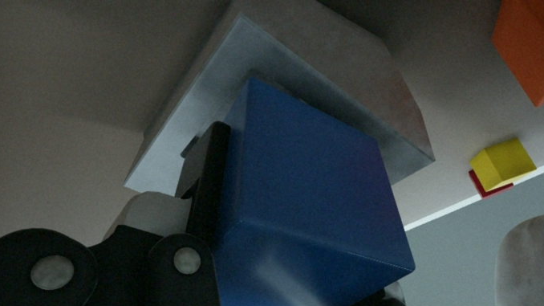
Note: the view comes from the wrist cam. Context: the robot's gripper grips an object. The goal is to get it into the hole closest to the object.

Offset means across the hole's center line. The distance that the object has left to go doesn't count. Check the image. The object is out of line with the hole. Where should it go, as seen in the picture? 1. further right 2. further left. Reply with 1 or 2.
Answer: 2
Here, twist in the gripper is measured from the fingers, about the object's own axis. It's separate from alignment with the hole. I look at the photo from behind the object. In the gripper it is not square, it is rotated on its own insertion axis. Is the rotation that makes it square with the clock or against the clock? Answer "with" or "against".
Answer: with
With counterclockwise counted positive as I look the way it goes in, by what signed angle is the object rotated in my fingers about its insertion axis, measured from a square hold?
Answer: 6.0°
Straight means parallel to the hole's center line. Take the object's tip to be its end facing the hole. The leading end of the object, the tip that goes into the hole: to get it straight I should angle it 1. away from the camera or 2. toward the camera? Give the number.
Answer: 2
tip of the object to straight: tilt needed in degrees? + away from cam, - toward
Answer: -3.5°
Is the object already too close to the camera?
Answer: Yes
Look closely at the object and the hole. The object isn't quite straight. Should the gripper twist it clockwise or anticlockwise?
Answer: clockwise
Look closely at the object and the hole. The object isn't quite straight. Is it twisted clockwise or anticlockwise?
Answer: anticlockwise
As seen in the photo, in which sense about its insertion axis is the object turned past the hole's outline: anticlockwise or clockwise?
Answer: anticlockwise
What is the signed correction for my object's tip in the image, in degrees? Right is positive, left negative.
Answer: 4.8°
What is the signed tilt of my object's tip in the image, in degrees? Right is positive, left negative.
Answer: -4.8°
